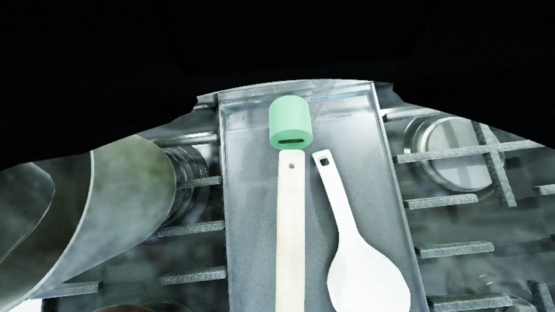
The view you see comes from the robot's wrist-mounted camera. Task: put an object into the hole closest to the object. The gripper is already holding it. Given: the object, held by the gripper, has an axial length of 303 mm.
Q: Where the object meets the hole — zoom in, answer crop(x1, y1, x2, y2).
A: crop(230, 120, 360, 250)
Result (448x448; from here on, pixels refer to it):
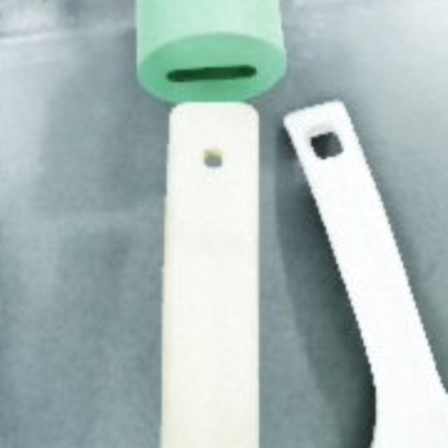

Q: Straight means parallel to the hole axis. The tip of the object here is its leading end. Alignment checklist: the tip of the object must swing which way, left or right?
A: left

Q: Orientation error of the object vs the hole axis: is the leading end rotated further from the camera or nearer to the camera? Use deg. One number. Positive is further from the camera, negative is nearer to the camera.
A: -1

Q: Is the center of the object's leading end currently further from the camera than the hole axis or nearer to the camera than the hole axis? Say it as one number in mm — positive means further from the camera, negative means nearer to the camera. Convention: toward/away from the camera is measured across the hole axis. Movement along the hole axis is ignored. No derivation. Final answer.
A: -0.1
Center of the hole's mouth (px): (211, 73)
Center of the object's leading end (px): (213, 106)
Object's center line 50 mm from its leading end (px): (213, 274)
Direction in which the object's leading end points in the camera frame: [0.04, -0.92, 0.40]
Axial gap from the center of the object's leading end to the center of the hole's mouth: 11.4 mm
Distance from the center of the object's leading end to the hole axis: 0.1 mm
